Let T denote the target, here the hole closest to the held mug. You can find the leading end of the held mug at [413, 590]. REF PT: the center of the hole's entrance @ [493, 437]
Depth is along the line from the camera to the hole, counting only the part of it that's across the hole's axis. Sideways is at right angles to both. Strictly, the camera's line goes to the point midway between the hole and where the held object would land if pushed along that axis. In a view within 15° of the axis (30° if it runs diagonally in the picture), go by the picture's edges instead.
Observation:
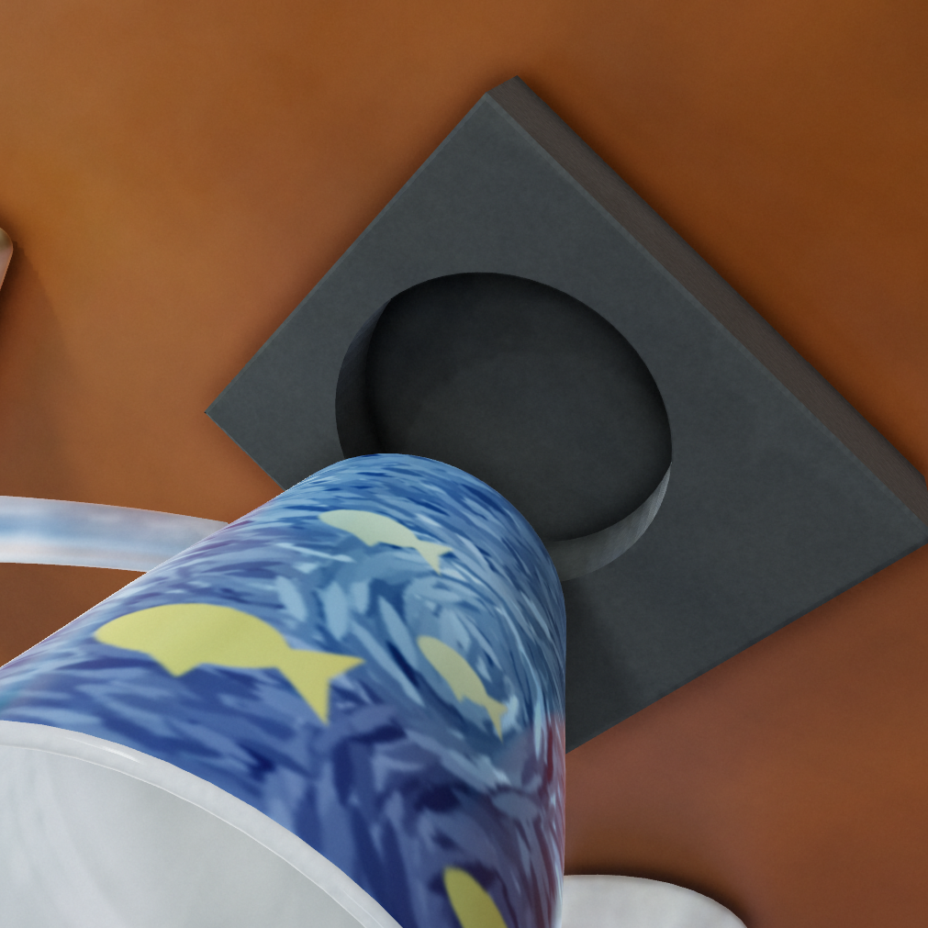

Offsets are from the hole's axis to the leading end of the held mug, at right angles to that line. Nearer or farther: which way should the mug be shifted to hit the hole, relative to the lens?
Nearer
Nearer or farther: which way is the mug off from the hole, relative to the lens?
Farther
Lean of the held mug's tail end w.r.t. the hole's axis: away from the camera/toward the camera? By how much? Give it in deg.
toward, 5°
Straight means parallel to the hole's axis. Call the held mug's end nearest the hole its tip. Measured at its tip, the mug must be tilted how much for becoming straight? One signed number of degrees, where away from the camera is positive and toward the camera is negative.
-5°
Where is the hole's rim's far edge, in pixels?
[424, 554]
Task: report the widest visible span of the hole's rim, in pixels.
349 px
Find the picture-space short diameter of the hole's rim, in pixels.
296 px
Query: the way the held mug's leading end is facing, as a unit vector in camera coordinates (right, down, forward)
[0.32, -0.30, 0.90]
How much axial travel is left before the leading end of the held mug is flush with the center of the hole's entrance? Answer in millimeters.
12.5 mm
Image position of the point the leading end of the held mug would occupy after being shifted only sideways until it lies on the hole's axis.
[476, 466]
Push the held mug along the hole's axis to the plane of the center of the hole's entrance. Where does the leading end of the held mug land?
[432, 558]
